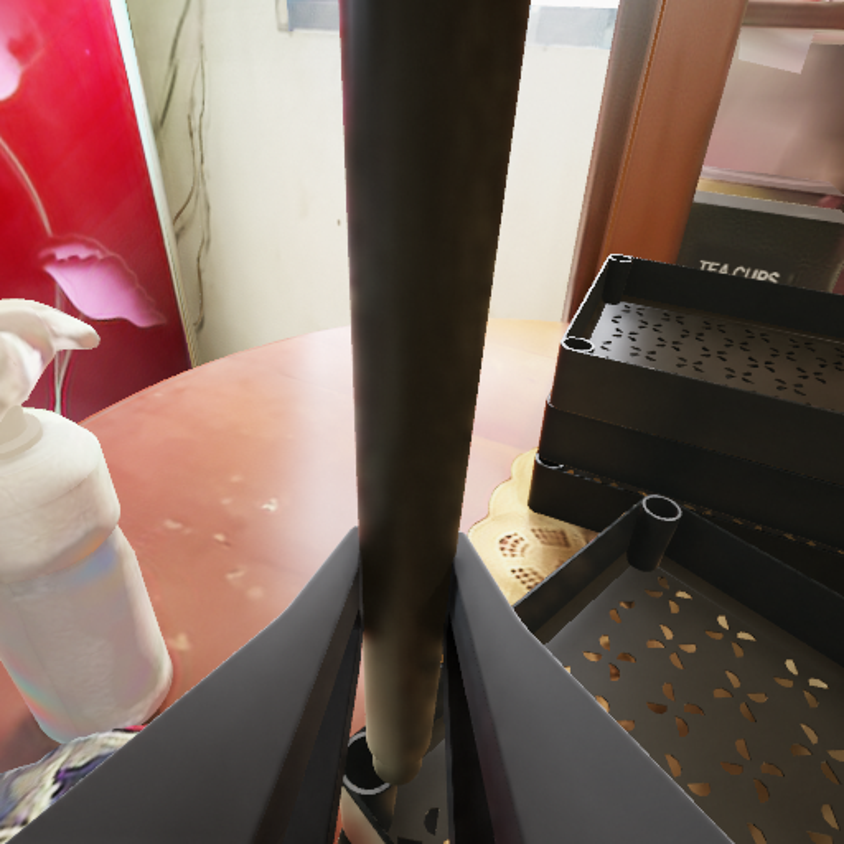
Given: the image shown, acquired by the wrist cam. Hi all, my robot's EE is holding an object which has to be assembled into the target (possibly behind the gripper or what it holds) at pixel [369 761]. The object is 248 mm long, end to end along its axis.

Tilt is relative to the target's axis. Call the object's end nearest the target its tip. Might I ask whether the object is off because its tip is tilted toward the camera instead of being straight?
No

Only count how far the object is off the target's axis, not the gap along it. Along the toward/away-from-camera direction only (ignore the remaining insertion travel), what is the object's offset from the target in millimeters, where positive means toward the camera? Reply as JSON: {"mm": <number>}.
{"mm": 2}

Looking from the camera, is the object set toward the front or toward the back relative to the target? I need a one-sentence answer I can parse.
It is set toward the front.

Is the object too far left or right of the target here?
right
